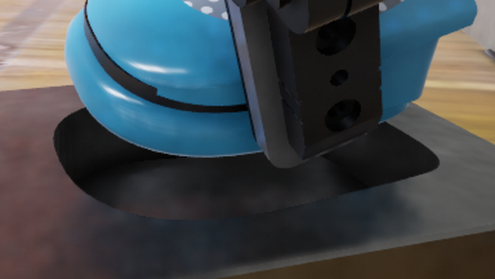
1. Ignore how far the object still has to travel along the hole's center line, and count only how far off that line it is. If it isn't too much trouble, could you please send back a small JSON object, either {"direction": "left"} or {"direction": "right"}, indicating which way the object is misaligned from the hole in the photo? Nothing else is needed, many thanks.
{"direction": "left"}
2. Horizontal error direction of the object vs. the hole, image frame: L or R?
L
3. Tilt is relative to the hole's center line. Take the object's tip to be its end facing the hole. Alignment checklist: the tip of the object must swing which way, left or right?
right
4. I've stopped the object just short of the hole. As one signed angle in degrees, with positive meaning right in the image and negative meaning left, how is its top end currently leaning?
7.4°
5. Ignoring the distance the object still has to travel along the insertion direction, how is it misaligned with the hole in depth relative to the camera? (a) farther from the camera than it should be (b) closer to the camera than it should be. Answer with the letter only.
a
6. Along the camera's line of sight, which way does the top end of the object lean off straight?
Toward the camera
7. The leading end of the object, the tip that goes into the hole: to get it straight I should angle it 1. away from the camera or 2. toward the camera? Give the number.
2
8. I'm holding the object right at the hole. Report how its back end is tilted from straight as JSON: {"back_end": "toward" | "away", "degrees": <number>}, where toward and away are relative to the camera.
{"back_end": "toward", "degrees": 12.2}
